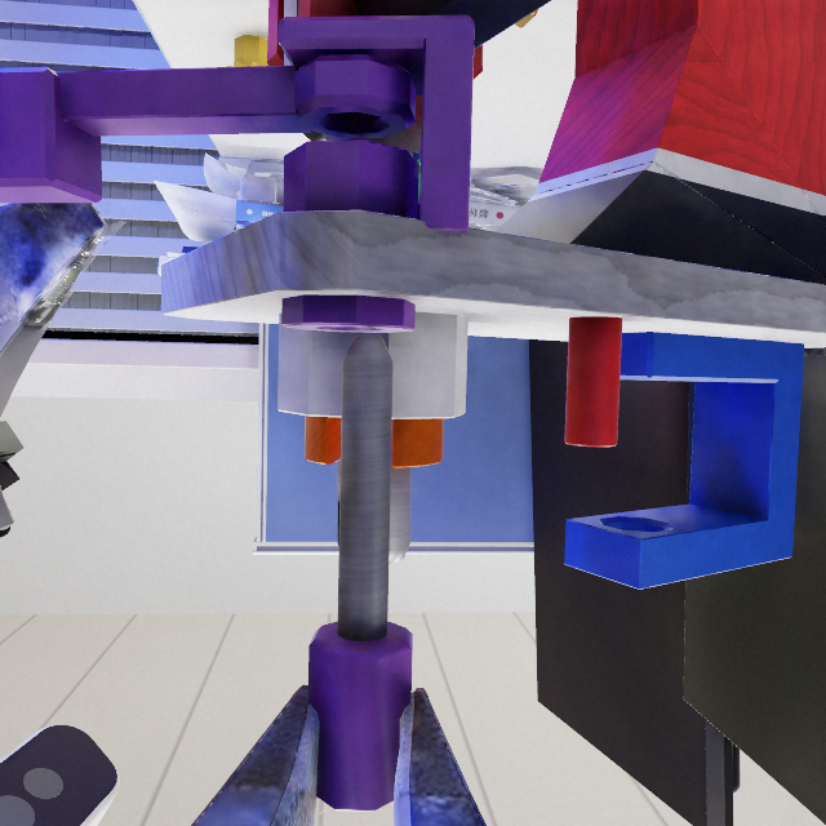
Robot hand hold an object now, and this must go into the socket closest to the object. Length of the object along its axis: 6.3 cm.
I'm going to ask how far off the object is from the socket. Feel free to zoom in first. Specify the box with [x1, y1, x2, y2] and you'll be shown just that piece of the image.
[250, 270, 520, 540]
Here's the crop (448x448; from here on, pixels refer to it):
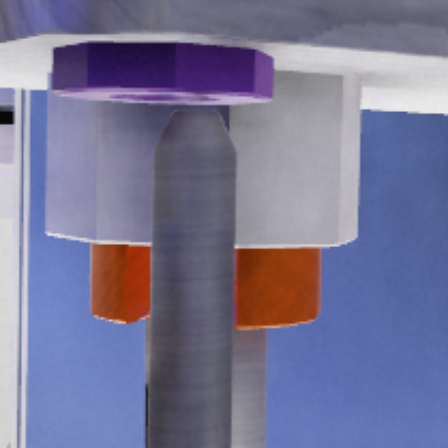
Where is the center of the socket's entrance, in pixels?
[164, 98]
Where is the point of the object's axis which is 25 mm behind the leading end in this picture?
[189, 409]
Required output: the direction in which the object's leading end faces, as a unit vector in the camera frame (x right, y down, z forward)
[0.02, -1.00, -0.04]
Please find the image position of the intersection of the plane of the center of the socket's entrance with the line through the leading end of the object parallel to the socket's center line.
[196, 94]
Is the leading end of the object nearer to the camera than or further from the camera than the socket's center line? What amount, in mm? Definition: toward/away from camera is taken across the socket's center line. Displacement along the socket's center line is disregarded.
Unclear from this view: probably between 15 mm nearer and 1 mm nearer. I'd look again from closer, or from another side.
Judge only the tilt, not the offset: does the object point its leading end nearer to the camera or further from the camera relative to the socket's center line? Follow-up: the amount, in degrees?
further, 1 deg
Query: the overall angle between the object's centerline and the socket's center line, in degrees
1 deg
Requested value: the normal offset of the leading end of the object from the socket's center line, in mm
7 mm
